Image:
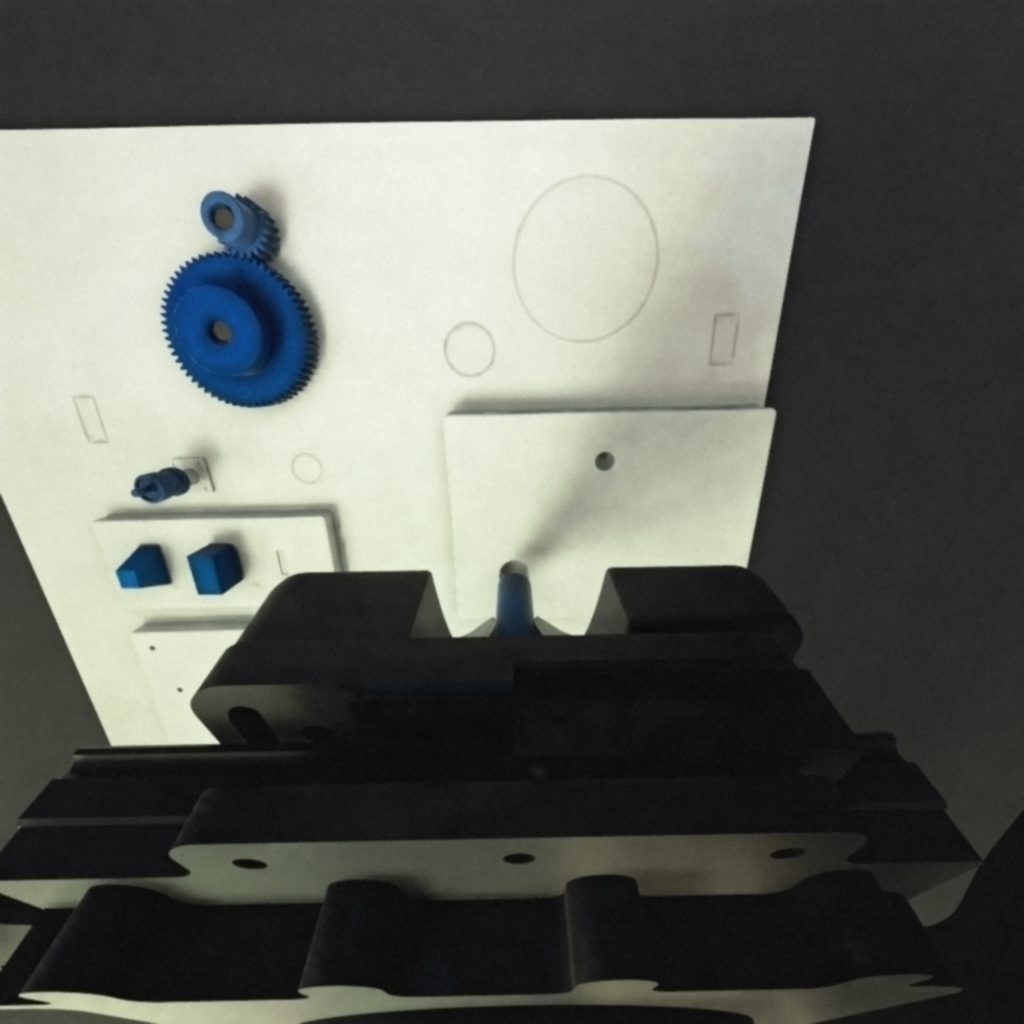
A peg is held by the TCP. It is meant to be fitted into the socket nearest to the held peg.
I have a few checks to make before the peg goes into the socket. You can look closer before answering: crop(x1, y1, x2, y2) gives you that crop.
crop(470, 550, 590, 670)
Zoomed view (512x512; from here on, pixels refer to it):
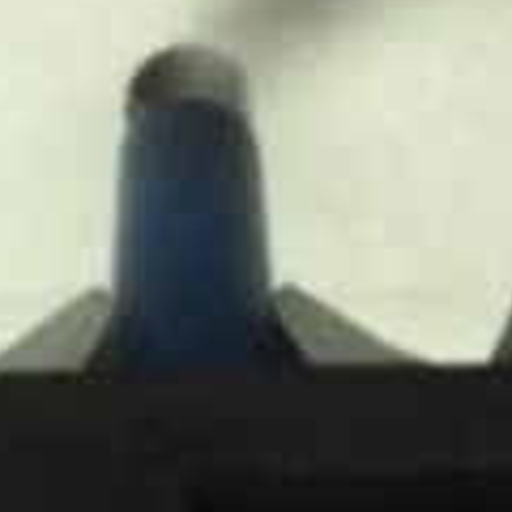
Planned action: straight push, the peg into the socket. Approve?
No. Shift the peg 1.9 mm away from the camera. Then slide it straight in.
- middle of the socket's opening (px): [187, 109]
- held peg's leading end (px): [189, 157]
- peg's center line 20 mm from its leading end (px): [191, 260]
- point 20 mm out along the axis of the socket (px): [189, 194]
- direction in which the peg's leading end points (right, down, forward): [0.00, -0.34, 0.94]
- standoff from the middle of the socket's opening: 15.2 mm
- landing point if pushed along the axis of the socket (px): [188, 95]
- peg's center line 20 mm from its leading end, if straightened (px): [192, 256]
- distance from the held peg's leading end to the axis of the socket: 1.9 mm
